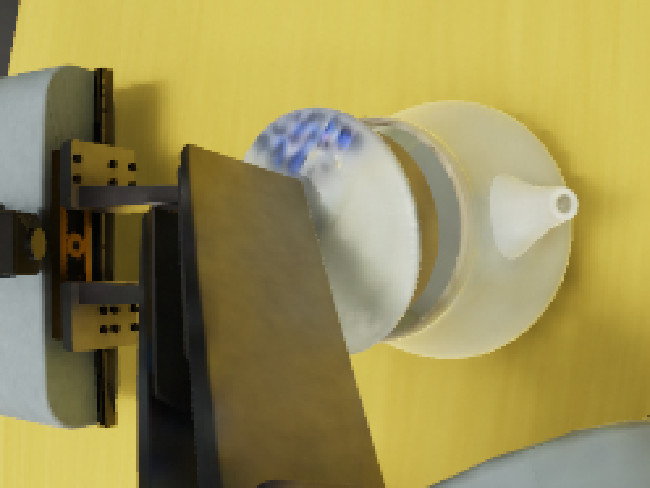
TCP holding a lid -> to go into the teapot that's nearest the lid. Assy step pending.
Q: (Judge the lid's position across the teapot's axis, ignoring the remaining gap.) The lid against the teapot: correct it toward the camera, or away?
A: away
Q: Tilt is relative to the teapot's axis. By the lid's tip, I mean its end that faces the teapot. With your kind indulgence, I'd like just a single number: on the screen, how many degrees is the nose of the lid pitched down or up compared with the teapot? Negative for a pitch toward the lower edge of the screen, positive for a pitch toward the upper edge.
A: +7°
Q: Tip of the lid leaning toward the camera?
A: Yes
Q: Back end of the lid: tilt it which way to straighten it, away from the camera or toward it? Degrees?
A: Toward the camera, 7°
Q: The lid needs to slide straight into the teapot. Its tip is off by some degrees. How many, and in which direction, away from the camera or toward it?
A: 7 degrees, toward the camera.
